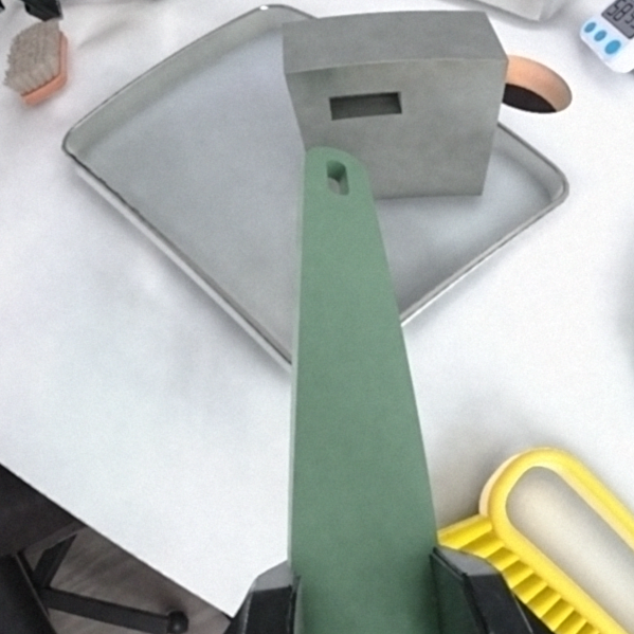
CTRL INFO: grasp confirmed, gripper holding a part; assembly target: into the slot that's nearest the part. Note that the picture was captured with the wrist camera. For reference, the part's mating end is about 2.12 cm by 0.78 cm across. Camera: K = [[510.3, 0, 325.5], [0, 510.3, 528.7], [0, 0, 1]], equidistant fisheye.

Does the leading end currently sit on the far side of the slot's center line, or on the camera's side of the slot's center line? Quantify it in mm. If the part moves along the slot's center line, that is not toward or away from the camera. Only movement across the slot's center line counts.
4.3 mm to the far side

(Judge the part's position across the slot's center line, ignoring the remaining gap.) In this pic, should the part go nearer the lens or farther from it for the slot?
Nearer

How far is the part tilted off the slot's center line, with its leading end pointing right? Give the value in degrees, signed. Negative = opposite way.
-1

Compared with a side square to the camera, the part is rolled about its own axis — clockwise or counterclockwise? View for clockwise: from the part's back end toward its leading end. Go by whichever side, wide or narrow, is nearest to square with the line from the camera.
Clockwise

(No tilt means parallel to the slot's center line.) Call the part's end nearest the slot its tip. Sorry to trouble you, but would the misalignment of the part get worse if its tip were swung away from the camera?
Yes

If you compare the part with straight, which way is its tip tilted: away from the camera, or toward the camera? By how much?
Away from the camera, 13 degrees

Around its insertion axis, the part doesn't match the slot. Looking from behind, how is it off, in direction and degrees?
Clockwise by 26°

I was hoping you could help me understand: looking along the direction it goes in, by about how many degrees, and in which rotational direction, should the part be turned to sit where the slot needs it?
26° counterclockwise

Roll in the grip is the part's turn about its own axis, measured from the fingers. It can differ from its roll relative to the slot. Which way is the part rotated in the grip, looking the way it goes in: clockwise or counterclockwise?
clockwise

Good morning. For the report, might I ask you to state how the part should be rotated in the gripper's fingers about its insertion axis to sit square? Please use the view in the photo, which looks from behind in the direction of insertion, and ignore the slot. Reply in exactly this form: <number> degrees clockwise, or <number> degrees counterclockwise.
19 degrees counterclockwise

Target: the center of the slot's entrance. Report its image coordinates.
[365, 105]

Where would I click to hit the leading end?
[330, 156]

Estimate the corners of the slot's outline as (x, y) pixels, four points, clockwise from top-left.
[327, 97], [401, 90], [402, 114], [331, 120]

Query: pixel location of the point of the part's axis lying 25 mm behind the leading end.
[335, 198]

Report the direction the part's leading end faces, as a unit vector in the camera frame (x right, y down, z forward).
[-0.05, -0.96, 0.26]

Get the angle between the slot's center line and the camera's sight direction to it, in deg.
41

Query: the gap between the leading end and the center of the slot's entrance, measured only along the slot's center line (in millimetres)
21.9

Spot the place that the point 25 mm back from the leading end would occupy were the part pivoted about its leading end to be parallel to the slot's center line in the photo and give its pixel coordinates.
[335, 210]

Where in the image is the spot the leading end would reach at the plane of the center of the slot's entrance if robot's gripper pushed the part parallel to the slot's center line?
[326, 117]
